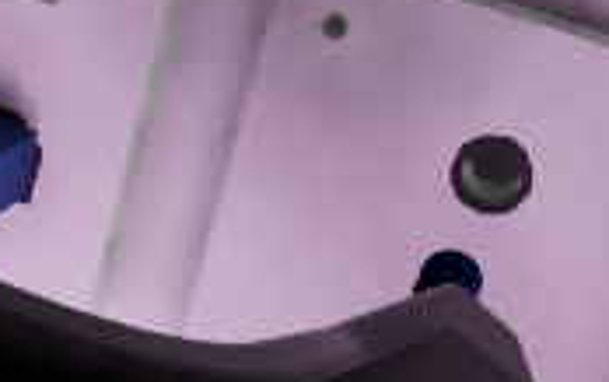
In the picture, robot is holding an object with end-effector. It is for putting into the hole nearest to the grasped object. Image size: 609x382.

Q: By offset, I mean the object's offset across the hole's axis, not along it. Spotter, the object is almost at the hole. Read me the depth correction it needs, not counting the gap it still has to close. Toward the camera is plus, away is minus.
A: +4.9 mm
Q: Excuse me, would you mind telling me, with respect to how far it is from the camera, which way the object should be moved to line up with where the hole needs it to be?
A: Nearer the camera
